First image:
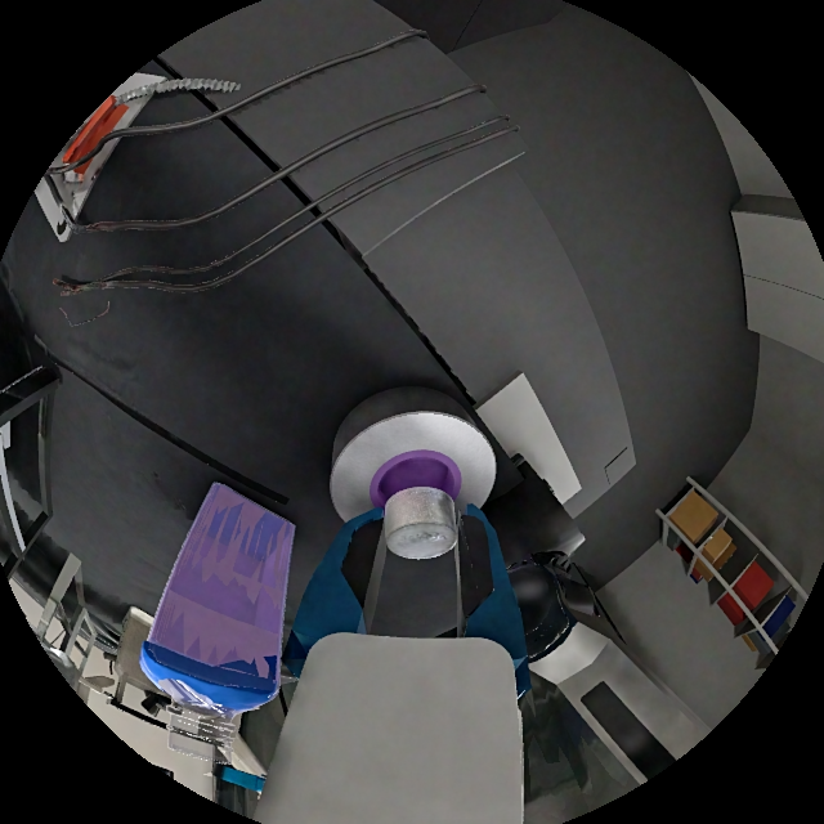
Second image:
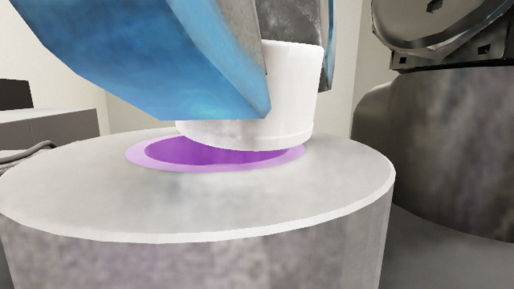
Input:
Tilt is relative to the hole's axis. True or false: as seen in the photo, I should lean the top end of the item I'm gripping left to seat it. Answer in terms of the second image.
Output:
True
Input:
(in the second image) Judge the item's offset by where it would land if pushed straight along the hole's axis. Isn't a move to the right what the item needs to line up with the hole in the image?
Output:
No
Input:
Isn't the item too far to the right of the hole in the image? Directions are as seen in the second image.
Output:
Yes
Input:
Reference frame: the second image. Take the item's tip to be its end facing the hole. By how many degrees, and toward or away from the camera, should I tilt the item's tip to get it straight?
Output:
11 degrees, toward the camera.
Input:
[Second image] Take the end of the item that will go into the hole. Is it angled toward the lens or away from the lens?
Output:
Away from the lens
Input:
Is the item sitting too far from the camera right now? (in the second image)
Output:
No
